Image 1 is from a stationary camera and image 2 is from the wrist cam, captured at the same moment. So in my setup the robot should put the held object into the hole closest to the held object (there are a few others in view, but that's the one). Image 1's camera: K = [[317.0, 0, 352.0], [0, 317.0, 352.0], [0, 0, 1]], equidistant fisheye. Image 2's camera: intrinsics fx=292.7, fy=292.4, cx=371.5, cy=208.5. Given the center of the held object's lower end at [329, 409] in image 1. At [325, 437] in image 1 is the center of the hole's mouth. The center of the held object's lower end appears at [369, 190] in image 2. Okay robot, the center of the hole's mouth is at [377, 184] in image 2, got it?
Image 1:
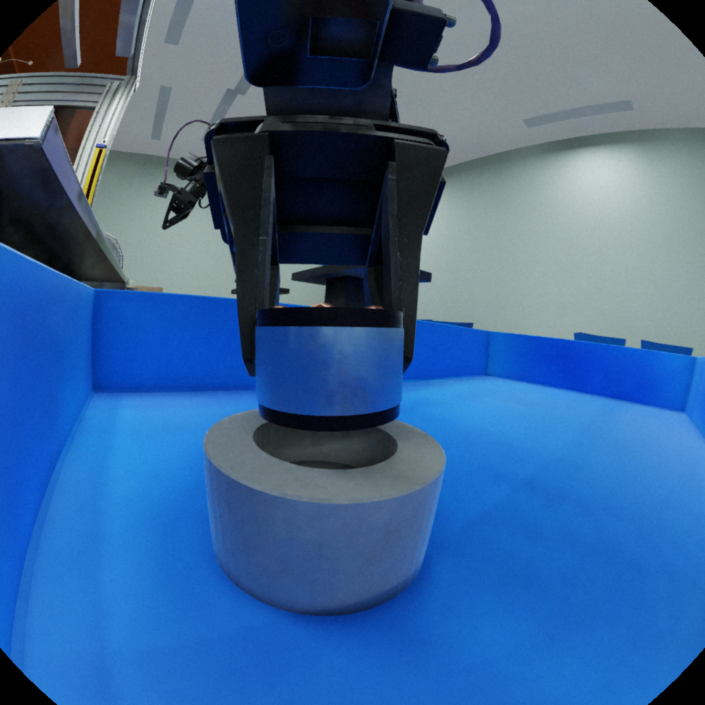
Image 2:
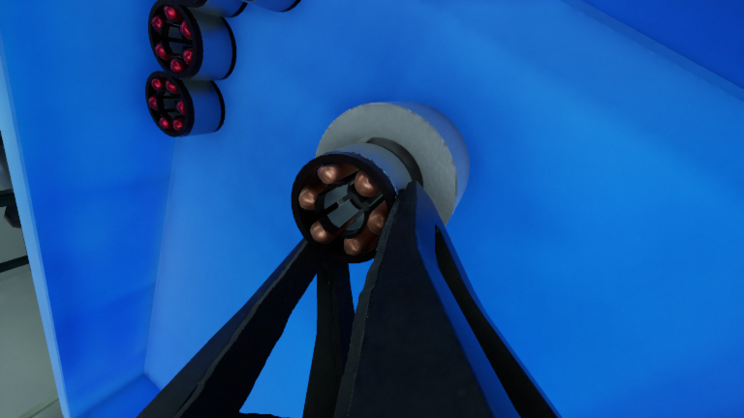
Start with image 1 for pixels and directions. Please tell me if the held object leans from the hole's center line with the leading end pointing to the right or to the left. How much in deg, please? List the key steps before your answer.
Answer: Leading end at [329, 409]
20 mm back along its center line: [329, 328]
If it were straight, that would be at [335, 328]
The difference has a component of 6.2 px to the left
At about 4.15 px/mm, that's 6.2 / 4.15 = 1.5 mm
Its rear end leans asin(1.5 / 20) = 4° that way, so its leading end points to the right
Answer: Right, 4 degrees
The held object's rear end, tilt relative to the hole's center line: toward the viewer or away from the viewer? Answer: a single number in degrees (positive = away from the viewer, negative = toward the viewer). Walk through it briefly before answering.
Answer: If it were straight, the held object would be seen about 75° from end-on
It's seen about 75° from end-on
Its rear end leans 75 - 75 = 0°
Answer: 0
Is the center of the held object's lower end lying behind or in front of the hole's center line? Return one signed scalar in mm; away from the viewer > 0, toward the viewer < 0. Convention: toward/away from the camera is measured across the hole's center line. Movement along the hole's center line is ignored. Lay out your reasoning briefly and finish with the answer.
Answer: Image 1: leading end at [329, 409], hole at [325, 437]
Image 2: leading end at [369, 190], hole at [377, 184]
Let g be the gap along the axis, d the offset away from image 1's camera, and s the offset to the right in image 1
s ≈ 0.4 mm
In image 1 it looks 7.0 mm out along the axis: 0.94 g + 0.35 d = 7.0
In image 2 it looks 0.1 mm across the axis (down is positive): 0.98 d - 0.2 s = 0.1
Solving: g = 7.4 mm, d = 0.2 mm
Answer: 0.2
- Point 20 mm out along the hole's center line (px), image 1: [331, 359]
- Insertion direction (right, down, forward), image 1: [-0.09, 0.99, 0.08]
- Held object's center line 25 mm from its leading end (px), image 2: [338, 213]
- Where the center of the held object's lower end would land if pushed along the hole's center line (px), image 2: [377, 185]
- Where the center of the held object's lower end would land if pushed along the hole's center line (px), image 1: [327, 437]
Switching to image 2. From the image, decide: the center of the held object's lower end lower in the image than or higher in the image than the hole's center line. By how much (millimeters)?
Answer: Lower, 0.3 mm
